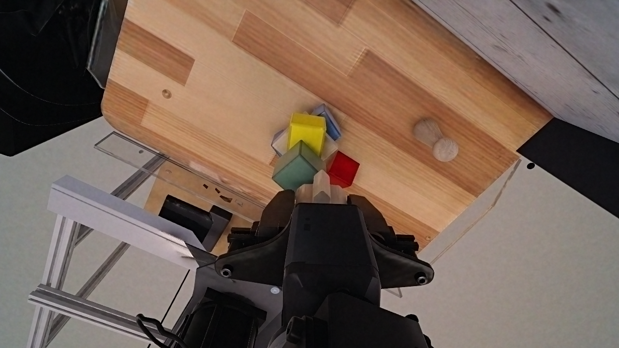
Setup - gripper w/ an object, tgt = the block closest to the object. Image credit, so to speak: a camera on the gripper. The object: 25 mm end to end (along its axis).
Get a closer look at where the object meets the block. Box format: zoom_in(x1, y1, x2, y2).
zoom_in(260, 100, 430, 270)
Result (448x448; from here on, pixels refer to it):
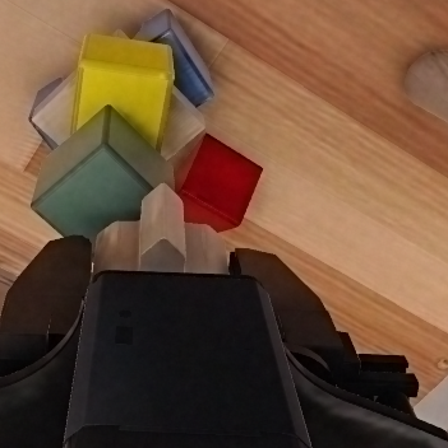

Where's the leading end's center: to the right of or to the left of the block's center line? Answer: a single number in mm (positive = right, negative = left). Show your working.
Leading end at [160, 238], block at [103, 211]
Gap along the axis ≈ 9.5 mm
Pushed straight on, it lands at [159, 220]
Its miss has a component of 56.6 px right
Scale that way ≈ 3.66 px/mm
Offset = 56.6 / 3.66 = 15.5 mm
=> 15.5

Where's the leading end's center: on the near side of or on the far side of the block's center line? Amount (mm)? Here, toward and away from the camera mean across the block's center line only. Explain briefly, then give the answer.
Leading end at [160, 238], block at [103, 211]
Gap along the axis ≈ 9.5 mm
Pushed straight on, it lands at [159, 220]
Its miss has a component of 6.3 px to the far side
Scale that way ≈ 3.16 px/mm
Offset = 6.3 / 3.16 = 2.0 mm
=> far side, 2.0 mm

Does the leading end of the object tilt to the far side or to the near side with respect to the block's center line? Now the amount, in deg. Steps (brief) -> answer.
Leading end at [160, 238]
10 mm back along its center line: [160, 260]
If it were straight, that would be at [160, 259]
The difference has a component of 1.3 px to the far side
At about 3.33 px/mm, that's 1.3 / 3.33 = 0.4 mm
Its tail end leans asin(0.4 / 10) = 2° that way, so its leading end points to the near side
=> near side, 2°

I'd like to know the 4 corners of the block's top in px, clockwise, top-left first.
[27, 208], [103, 142], [179, 215], [102, 274]

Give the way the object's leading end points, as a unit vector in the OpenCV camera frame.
[0.03, -0.51, 0.86]

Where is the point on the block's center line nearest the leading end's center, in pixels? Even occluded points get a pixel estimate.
[101, 229]
